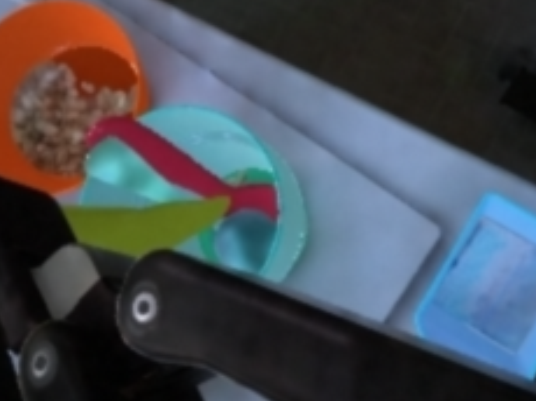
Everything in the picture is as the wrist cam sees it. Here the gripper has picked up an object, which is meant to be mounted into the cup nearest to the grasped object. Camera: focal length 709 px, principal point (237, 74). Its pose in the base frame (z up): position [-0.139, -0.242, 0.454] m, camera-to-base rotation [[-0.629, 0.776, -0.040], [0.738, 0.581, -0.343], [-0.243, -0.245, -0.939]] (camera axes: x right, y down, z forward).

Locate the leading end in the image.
(223, 213)
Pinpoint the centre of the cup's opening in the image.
(177, 210)
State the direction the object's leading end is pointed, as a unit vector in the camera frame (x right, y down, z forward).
[0.33, 0.15, 0.93]
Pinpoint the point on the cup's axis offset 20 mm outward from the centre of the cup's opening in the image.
(160, 206)
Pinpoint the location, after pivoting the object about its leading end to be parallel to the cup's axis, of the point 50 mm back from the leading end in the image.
(182, 204)
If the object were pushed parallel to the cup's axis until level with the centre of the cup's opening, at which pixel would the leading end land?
(228, 214)
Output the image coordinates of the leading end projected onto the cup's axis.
(171, 209)
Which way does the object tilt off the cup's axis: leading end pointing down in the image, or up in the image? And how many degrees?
Up, 6 degrees
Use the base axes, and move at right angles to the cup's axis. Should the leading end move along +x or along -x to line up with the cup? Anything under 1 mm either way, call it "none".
+x
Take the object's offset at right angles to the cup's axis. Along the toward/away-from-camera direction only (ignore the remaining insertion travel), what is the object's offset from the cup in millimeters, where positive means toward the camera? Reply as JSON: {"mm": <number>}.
{"mm": 21.2}
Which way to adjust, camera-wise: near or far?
Far.
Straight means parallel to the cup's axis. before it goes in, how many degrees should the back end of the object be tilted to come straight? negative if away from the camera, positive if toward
+4°
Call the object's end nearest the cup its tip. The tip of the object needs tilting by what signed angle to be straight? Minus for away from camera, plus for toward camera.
-4°
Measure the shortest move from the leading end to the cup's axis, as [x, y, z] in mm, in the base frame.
[12.2, -17.5, 0.0]
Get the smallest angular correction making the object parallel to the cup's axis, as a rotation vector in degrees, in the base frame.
[-1, -7, 0]
